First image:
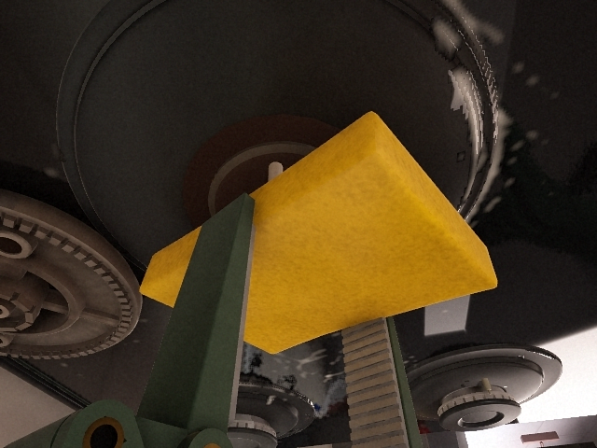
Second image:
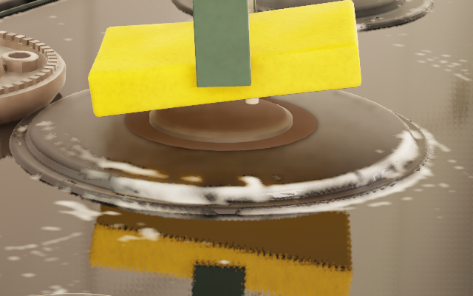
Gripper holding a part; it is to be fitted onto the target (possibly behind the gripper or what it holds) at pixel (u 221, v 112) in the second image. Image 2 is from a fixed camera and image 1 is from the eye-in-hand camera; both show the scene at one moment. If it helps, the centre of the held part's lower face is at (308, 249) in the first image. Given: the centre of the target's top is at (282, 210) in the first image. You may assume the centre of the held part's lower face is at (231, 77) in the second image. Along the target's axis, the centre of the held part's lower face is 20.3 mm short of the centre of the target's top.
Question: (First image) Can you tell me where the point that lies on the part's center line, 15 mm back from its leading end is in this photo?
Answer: (306, 279)

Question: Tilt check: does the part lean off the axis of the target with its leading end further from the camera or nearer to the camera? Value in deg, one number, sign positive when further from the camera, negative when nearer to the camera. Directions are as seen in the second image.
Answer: 0

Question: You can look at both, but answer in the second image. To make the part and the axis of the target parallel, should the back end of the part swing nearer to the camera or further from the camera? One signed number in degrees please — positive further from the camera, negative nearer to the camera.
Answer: 0

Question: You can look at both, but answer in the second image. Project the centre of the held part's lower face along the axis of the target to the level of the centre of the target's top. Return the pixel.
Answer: (230, 120)

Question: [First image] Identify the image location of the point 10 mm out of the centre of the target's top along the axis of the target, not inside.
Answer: (282, 225)

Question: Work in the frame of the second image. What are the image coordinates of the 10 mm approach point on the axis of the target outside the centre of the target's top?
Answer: (221, 92)

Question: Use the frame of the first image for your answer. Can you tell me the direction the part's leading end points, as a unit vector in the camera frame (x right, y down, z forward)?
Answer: [0.07, -0.76, 0.65]

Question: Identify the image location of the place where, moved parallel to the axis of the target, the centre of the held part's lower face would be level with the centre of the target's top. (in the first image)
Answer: (305, 217)

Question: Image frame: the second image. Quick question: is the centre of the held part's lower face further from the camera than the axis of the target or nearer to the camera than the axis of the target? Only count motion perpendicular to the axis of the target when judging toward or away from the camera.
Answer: Nearer

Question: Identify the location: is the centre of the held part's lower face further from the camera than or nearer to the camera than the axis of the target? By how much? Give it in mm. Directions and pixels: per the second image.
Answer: Nearer, 10.8 mm

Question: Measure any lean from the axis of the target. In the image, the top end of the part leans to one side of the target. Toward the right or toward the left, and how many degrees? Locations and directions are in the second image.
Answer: Toward the left, 9°
